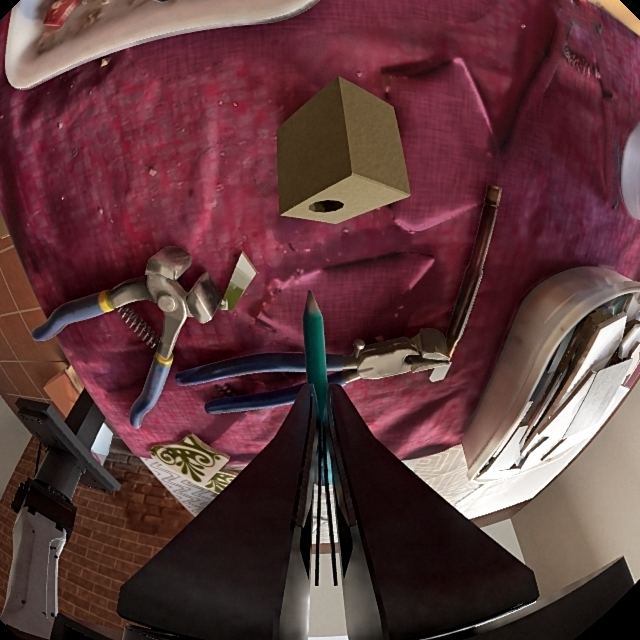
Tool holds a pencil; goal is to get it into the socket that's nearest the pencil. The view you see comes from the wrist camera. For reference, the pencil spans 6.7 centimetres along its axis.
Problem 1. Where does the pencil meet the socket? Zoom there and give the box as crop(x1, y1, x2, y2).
crop(170, 130, 450, 410)
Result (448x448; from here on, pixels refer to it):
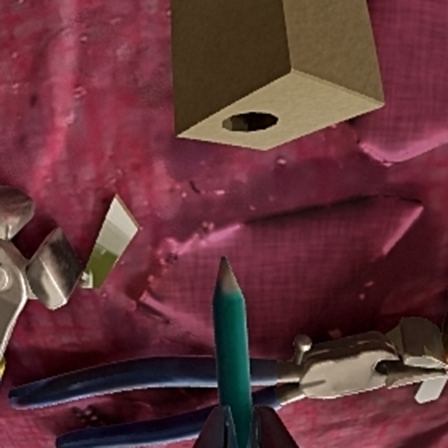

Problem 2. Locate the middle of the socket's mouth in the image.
[249, 122]

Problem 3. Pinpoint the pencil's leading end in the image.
[223, 256]

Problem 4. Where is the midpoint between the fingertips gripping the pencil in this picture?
[239, 432]

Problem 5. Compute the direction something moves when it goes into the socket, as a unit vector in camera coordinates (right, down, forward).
[-0.07, -1.00, -0.02]

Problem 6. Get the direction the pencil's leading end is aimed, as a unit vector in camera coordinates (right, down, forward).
[-0.07, -1.00, 0.05]

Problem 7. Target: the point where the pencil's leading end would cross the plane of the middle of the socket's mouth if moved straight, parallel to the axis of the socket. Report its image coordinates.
[214, 128]

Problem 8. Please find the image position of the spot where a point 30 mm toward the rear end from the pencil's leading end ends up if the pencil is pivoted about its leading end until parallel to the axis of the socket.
[234, 399]

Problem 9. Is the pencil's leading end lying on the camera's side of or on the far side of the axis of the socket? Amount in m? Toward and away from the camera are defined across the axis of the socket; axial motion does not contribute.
far side, 0.0018 m

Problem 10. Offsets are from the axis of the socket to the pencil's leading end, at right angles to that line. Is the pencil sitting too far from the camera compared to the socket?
Yes

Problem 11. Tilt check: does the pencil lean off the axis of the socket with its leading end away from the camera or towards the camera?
away

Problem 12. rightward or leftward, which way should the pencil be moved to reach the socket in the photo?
rightward

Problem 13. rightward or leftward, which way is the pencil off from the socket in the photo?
leftward

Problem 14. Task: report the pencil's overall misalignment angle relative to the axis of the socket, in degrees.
4°
